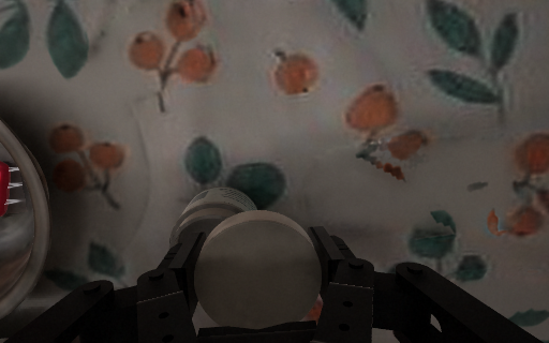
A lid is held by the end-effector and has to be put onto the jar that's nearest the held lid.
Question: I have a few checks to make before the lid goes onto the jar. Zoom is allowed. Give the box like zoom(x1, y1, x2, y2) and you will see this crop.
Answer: zoom(140, 83, 400, 343)
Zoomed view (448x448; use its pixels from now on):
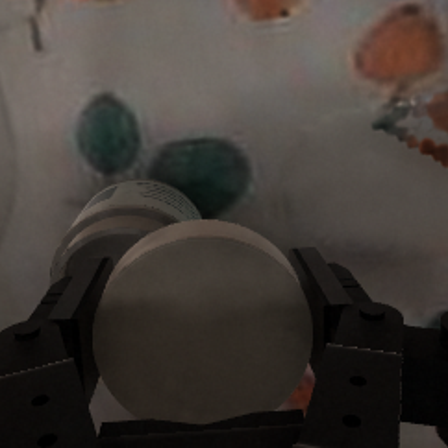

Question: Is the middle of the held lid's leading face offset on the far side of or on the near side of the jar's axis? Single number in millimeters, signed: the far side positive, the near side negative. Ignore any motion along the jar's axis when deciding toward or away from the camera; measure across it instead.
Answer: -7.9

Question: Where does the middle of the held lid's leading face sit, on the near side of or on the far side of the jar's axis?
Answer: Near side

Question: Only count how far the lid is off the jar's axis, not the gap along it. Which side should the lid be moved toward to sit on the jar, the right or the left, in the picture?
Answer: left

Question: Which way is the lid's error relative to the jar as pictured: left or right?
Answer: Right

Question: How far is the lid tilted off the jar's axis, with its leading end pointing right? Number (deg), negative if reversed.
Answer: 0

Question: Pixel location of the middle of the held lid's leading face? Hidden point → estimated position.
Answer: (203, 315)

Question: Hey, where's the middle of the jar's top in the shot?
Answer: (124, 298)

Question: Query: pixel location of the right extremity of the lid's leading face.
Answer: (302, 327)

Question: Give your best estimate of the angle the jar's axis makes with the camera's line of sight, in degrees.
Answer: 27°

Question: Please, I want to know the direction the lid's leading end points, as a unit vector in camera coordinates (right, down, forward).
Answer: [-0.05, -0.20, 0.98]

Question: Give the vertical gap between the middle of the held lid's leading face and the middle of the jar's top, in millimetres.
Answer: 19.5 mm

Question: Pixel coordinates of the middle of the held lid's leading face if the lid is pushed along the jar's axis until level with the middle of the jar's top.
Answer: (203, 282)

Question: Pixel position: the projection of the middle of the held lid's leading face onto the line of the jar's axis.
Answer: (113, 333)
